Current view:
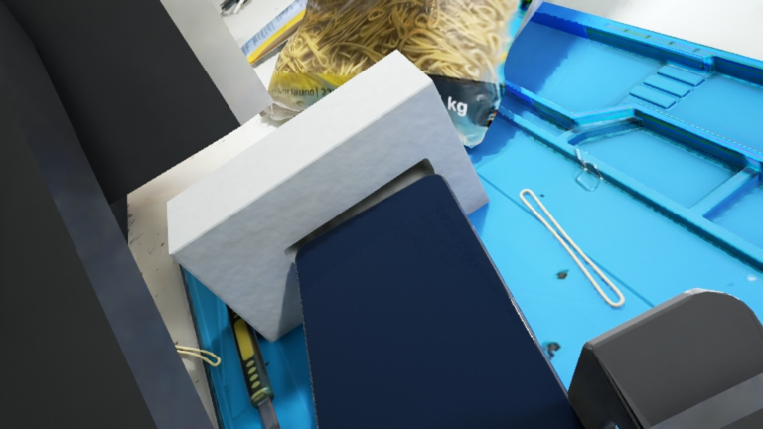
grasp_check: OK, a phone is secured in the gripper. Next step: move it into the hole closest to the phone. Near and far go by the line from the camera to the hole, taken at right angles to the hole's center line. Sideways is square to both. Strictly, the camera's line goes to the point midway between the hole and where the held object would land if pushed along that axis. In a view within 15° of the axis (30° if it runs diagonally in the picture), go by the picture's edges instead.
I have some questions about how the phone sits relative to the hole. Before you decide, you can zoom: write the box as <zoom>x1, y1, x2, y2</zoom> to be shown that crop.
<zoom>200, 10, 600, 410</zoom>
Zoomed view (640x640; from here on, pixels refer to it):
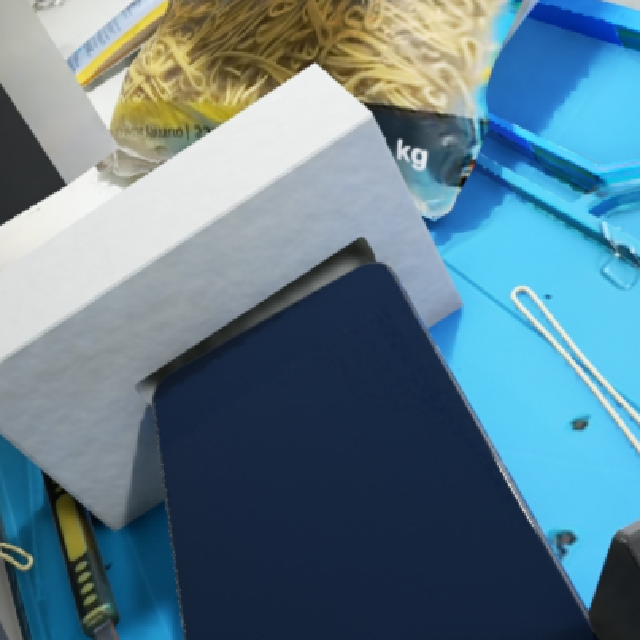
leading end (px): (269, 327)
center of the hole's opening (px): (258, 325)
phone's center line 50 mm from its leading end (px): (311, 454)
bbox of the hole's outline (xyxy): [134, 242, 375, 405]
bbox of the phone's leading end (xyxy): [162, 260, 378, 389]
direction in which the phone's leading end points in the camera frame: [-0.21, -0.59, 0.78]
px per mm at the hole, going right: 3.5
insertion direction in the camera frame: [-0.33, -0.54, 0.77]
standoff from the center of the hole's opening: 10.1 mm
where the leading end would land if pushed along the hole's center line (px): (258, 308)
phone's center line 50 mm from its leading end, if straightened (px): (336, 444)
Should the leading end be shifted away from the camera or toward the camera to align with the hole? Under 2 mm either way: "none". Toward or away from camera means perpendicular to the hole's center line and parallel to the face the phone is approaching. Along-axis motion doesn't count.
away
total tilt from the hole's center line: 7°
